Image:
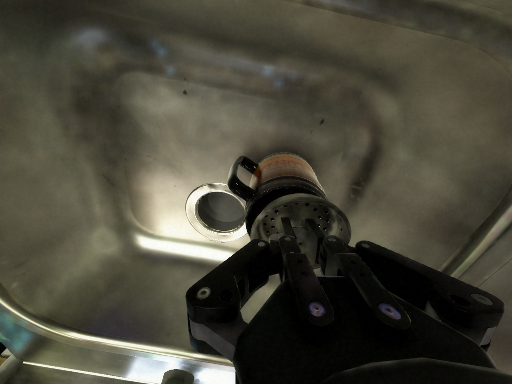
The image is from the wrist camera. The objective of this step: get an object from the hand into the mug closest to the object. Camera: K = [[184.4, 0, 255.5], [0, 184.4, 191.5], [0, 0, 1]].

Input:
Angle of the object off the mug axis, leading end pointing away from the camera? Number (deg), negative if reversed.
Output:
-4.2
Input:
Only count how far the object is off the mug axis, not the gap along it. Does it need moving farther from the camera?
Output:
Yes.
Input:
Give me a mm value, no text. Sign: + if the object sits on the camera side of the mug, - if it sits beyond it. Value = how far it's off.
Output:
6.5
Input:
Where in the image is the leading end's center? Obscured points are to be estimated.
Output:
(295, 221)
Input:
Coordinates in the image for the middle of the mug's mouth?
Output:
(288, 225)
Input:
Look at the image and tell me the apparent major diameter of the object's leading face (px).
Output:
68 px
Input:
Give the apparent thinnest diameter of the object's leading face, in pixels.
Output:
52 px
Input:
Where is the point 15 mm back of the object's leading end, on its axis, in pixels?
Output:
(297, 233)
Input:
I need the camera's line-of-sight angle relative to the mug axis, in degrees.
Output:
38.0°
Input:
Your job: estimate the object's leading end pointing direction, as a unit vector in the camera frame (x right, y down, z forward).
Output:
[0.05, -0.52, 0.85]
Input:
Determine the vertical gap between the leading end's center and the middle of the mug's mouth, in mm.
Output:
4.5 mm
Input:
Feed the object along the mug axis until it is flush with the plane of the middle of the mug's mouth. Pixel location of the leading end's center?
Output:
(295, 219)
